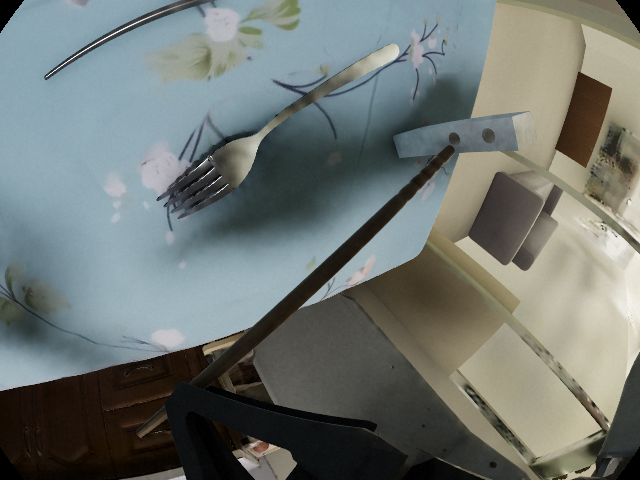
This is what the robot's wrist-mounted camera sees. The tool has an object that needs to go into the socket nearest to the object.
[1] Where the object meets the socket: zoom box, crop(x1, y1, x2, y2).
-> crop(400, 100, 500, 200)
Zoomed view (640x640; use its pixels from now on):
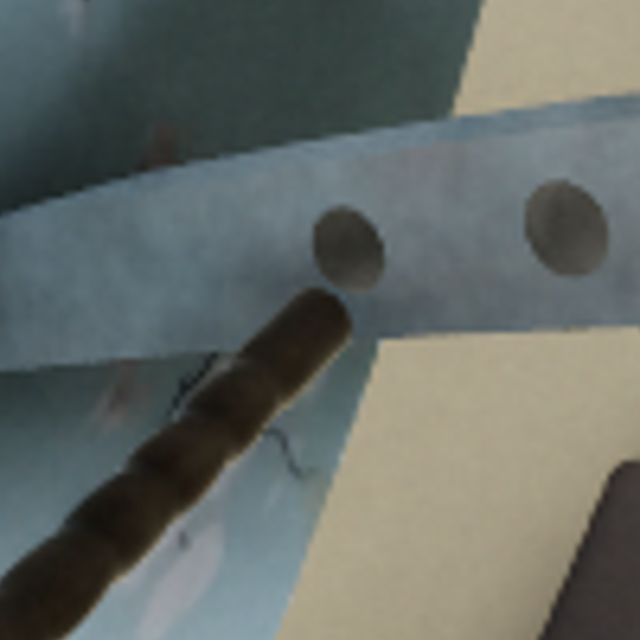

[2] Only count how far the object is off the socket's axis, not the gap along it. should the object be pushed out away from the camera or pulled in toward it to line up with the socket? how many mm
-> pulled in toward the camera, 4.1 mm

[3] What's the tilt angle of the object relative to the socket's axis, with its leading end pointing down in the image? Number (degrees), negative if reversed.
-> -13

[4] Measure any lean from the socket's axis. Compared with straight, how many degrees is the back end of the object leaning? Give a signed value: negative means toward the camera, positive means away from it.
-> -5°

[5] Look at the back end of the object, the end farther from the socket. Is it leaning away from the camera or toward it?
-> Toward it
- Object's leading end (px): (323, 316)
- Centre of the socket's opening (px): (348, 250)
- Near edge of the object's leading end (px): (350, 305)
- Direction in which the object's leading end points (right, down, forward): [0.71, -0.62, 0.34]
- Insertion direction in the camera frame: [0.85, -0.43, 0.30]
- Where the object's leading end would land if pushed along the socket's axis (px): (341, 309)
